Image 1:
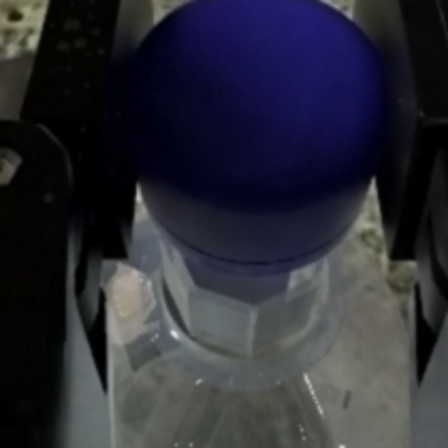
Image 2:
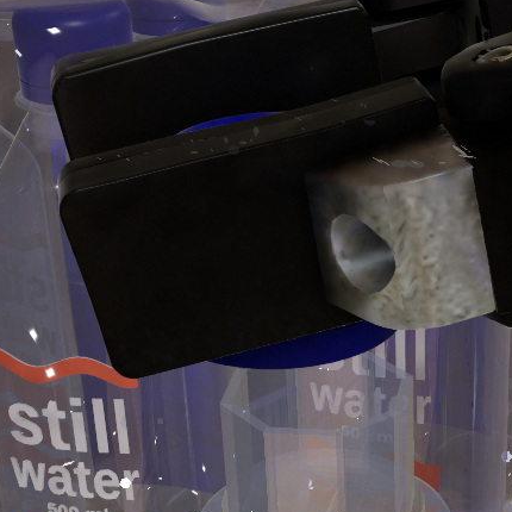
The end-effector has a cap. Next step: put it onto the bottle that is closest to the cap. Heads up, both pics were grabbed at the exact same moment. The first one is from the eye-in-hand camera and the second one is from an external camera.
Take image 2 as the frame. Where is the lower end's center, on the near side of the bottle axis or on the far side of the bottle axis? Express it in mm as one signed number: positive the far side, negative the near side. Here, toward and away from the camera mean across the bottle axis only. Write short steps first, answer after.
Image 2: lower end at (282, 313), bottle at (318, 389)
Image 1: lower end at (252, 167), bottle at (247, 229)
Let g be the gap along the axis, d the offset away from image 2's camera, and s the offset to the right in image 2
s ≈ -3.8 mm
In image 2 it looks 9.1 mm out along the axis: 0.89 g + 0.46 d + 0.01 s = 9.1
In image 1 it looks 0.0 mm across the axis (right is positive): 1.0 d - 0.04 s = 0.0
Solving: g = 10.3 mm, d = -0.2 mm
So: -0.2
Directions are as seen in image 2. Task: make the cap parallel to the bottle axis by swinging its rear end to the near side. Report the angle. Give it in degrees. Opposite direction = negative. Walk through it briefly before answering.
If it were straight, the cap would be seen about 65° from end-on
It's seen about 65° from end-on
Its rear end leans 65 - 65 = 0°
So: 0
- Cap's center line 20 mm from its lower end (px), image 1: (258, 75)
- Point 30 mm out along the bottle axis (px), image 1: (257, 106)
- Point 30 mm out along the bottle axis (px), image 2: (307, 149)
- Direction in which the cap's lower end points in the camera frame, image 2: [0.02, 0.87, 0.50]
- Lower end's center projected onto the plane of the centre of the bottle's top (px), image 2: (286, 391)
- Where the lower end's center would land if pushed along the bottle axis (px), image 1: (249, 204)
